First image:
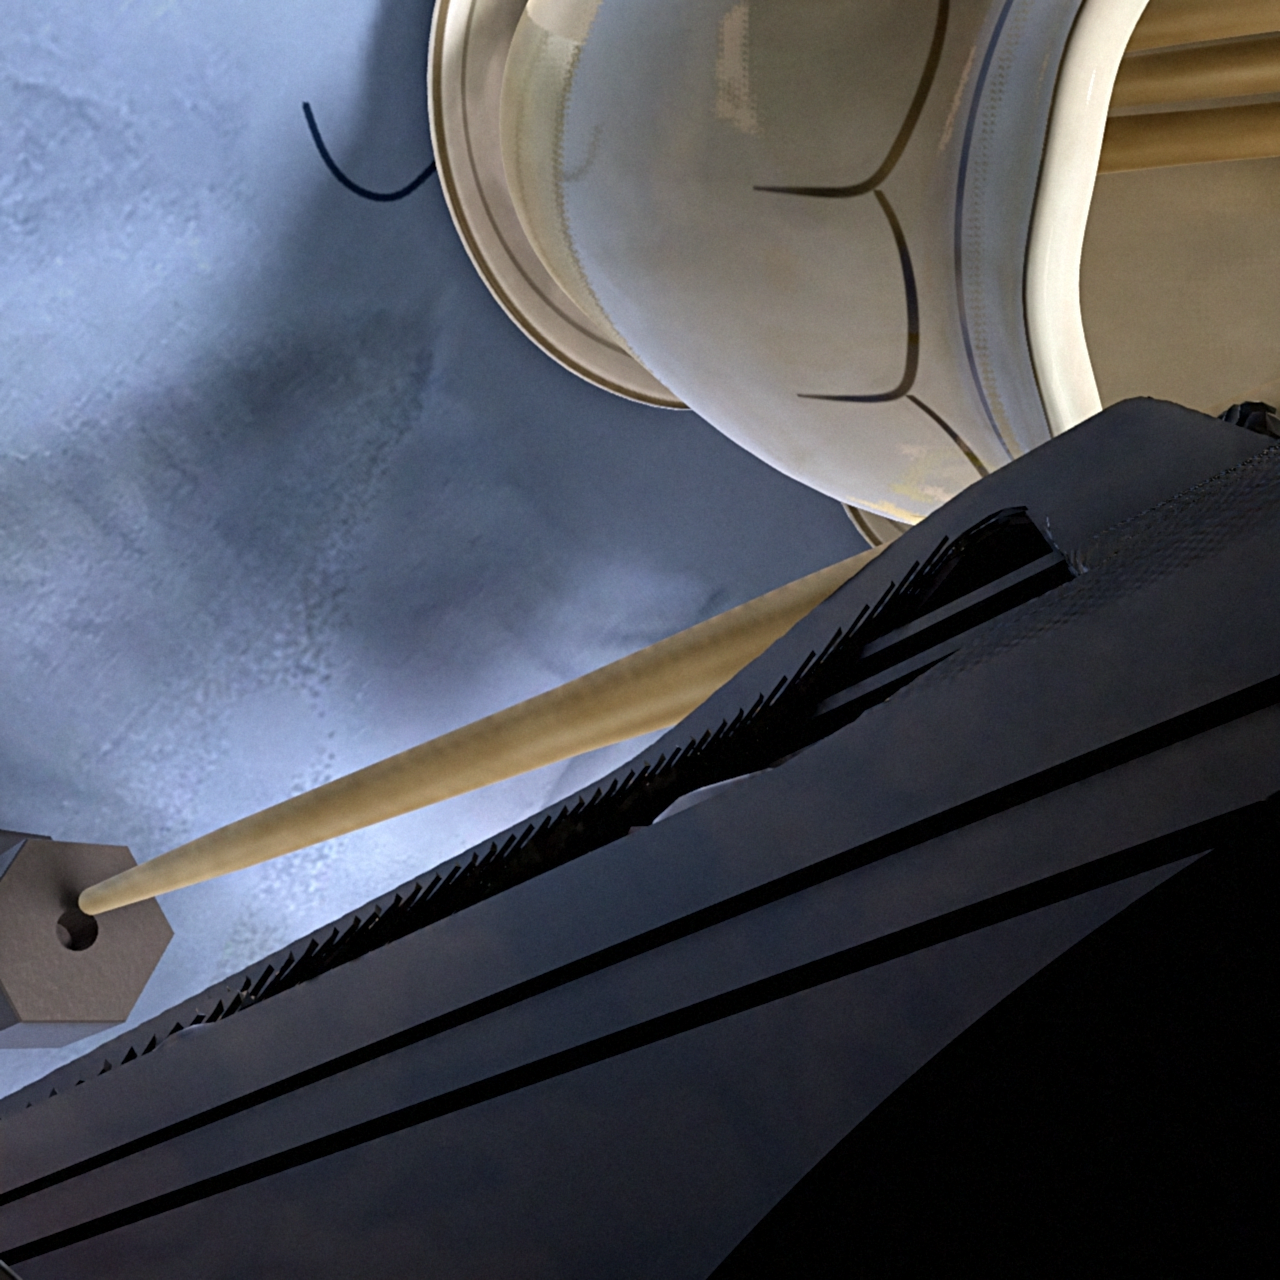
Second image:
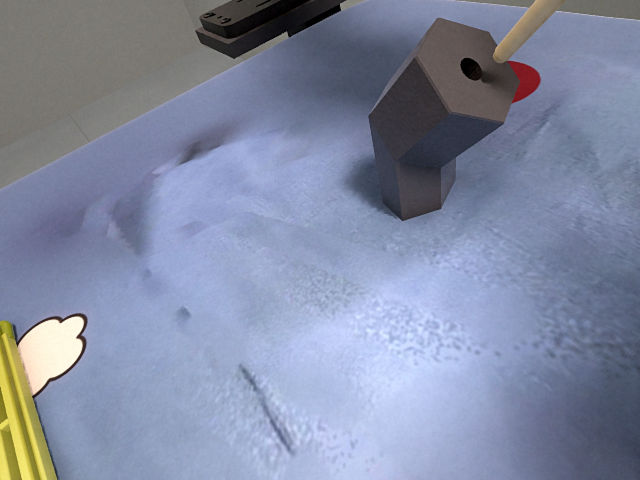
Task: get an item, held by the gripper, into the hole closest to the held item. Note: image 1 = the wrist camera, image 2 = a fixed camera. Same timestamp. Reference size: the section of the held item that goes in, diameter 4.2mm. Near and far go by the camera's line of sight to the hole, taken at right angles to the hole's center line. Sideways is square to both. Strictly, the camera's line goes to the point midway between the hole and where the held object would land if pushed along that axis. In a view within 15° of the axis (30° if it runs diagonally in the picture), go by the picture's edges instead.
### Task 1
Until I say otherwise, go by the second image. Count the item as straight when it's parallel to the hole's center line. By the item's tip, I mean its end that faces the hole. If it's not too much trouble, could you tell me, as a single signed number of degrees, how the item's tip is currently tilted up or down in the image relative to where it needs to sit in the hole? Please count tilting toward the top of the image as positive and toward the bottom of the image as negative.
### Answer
-5°
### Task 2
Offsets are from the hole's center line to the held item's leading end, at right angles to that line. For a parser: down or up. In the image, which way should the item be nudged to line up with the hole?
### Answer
up
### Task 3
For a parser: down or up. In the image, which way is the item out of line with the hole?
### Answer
down
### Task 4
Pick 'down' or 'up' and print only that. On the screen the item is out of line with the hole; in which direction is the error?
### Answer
down
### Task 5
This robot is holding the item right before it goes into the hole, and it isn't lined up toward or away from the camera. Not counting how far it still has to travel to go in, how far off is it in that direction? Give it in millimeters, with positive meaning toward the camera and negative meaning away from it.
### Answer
-1 mm
